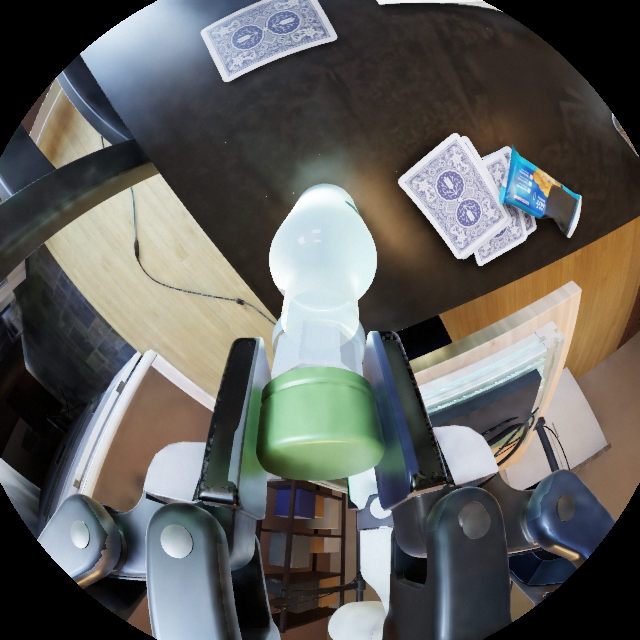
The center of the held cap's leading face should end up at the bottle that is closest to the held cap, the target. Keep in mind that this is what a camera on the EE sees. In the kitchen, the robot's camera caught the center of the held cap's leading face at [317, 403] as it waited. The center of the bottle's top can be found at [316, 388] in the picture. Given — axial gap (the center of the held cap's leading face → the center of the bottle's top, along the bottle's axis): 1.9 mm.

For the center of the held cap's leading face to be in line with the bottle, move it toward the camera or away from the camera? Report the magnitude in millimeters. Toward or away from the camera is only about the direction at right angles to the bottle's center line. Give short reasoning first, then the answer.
Leading end at [317, 403], bottle at [316, 388]
Gap along the axis ≈ 1.9 mm
Pushed straight on, it lands at [317, 396]
Its miss has a component of 7.5 px away from the camera
Scale that way ≈ 2.29 px/mm
Offset = 7.5 / 2.29 = 3.3 mm
Final answer: toward, 3.3 mm
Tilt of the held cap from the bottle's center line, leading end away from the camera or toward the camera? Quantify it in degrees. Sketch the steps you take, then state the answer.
Leading end at [317, 403]
10 mm back along its center line: [319, 440]
If it were straight, that would be at [315, 440]
The difference has a component of 0.5 px toward the camera
At about 1.71 px/mm, that's 0.5 / 1.71 = 0.3 mm
Its back end leans asin(0.3 / 10) = 2° that way, so its leading end points away from the camera
Final answer: away, 2°
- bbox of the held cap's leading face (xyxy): [260, 365, 374, 428]
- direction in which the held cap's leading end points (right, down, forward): [-0.05, -0.61, 0.79]
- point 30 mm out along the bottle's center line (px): [309, 520]
